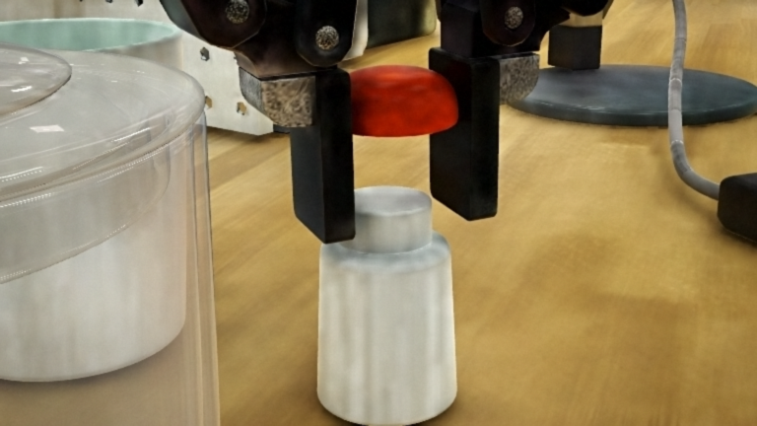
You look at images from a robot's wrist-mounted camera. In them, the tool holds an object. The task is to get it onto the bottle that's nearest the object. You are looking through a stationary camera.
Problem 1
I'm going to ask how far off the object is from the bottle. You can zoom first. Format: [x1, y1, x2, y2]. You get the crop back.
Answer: [310, 70, 510, 270]
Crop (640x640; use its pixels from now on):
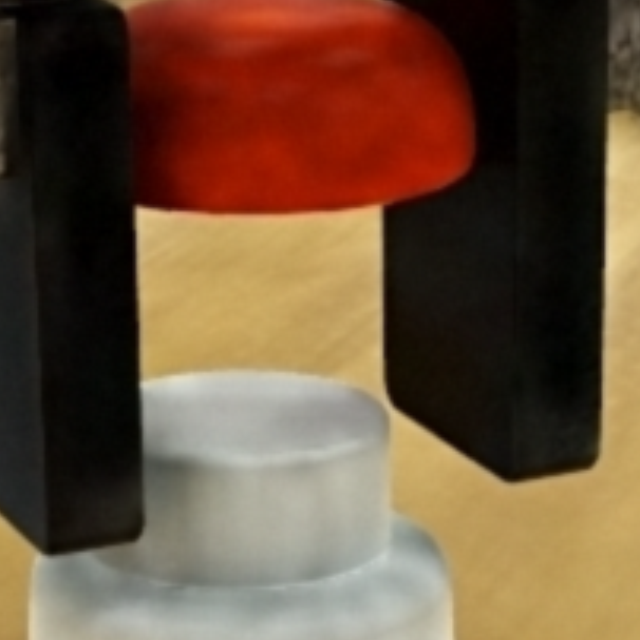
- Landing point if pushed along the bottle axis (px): [266, 405]
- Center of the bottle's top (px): [238, 410]
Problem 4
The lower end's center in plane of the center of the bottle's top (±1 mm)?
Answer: No
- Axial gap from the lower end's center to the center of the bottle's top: 18 mm
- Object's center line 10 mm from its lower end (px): [261, 25]
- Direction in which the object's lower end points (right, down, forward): [0.02, 0.94, 0.33]
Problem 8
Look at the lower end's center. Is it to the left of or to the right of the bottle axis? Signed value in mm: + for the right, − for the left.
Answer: 2
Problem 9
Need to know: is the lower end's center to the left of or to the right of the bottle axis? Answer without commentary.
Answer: Right
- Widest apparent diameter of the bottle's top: 302 px
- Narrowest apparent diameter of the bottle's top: 88 px
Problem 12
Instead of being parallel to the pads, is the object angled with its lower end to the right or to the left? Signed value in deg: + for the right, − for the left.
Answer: 0
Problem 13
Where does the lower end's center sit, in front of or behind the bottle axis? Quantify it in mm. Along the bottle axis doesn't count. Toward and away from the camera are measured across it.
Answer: 1 mm behind
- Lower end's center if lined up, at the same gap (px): [235, 168]
